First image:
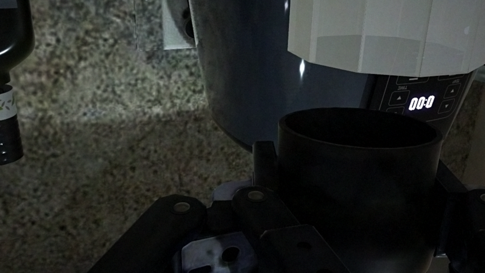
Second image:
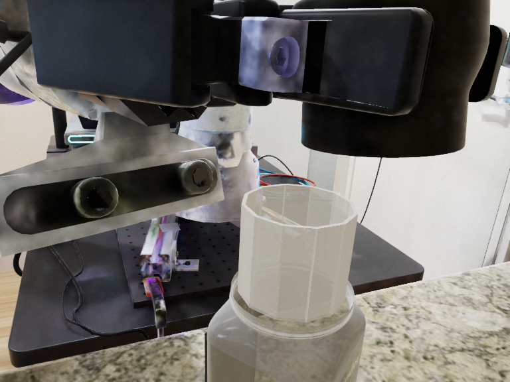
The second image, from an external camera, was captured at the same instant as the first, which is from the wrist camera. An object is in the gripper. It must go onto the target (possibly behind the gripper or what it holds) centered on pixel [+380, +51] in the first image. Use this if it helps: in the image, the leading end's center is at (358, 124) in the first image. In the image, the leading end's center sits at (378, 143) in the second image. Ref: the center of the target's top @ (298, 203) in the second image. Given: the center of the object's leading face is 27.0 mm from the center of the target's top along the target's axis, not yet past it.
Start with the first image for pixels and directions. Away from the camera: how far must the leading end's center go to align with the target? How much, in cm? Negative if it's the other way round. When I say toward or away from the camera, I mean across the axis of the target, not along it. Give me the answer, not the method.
-2.5
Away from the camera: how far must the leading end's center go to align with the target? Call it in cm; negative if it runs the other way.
-2.5
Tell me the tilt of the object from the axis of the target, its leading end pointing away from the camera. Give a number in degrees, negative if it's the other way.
6
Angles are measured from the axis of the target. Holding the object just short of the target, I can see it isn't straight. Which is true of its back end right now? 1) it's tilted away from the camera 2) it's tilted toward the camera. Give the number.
2
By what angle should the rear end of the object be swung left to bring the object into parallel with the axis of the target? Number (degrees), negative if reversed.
2
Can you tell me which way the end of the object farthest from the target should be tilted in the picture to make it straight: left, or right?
Left
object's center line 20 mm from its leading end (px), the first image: (352, 187)
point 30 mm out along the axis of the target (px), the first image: (364, 172)
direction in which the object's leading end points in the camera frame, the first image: [0.02, -0.96, -0.29]
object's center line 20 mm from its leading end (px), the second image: (383, 74)
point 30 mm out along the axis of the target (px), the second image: (307, 120)
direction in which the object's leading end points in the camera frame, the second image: [0.01, 0.96, 0.28]
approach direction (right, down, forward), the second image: [-0.05, 0.94, 0.35]
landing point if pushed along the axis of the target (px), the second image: (365, 224)
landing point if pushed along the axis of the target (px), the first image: (370, 31)
